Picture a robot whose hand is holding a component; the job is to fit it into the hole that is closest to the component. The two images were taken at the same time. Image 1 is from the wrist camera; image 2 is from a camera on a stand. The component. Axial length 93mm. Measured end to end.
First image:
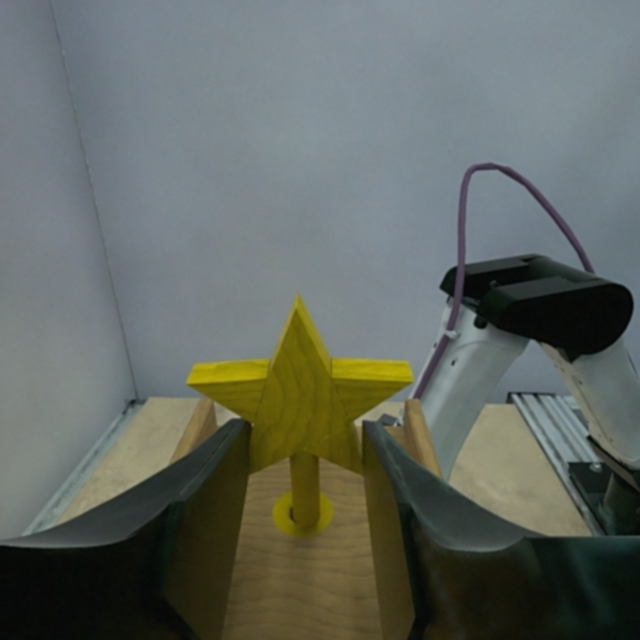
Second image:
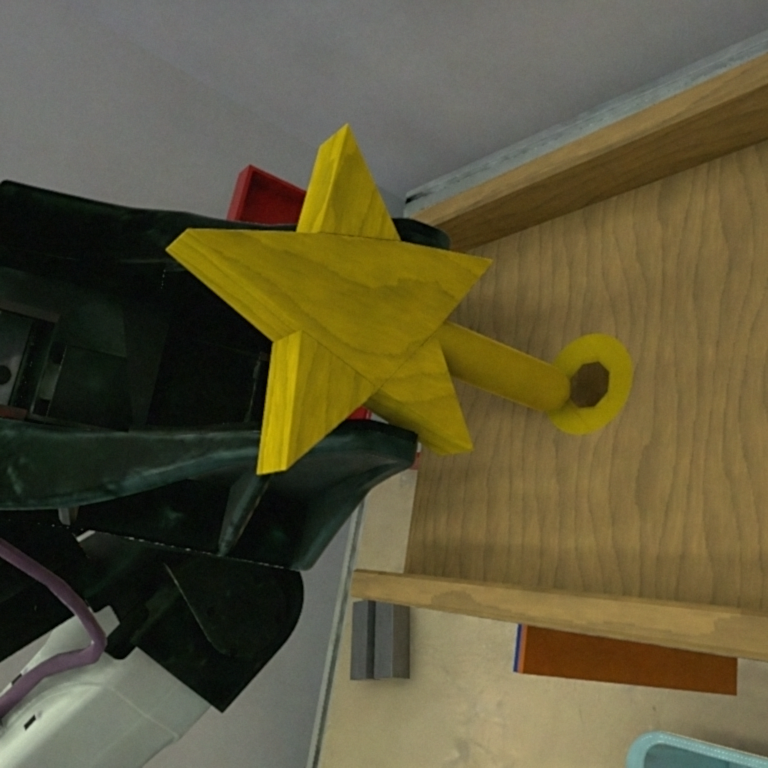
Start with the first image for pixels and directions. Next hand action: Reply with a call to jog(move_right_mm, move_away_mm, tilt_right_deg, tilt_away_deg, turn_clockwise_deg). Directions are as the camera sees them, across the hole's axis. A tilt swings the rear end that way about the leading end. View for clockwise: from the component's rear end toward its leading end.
jog(-1.6, 6.1, 0, 4, 0)
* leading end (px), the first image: [307, 519]
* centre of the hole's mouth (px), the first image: [302, 511]
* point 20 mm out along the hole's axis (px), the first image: [301, 471]
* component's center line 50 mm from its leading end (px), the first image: [302, 417]
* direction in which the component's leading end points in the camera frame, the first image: [0.02, 0.88, 0.47]
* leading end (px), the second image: [557, 392]
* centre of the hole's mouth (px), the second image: [585, 383]
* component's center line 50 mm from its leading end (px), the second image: [382, 322]
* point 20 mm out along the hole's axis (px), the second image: [528, 355]
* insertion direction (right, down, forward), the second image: [0.76, 0.29, 0.58]
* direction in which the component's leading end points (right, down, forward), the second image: [0.81, 0.28, 0.52]
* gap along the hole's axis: 2.2 mm
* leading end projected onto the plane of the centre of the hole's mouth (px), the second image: [563, 395]
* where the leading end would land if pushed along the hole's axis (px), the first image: [307, 523]
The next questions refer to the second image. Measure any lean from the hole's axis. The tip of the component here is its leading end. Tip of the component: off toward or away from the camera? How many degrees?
Toward, 4°
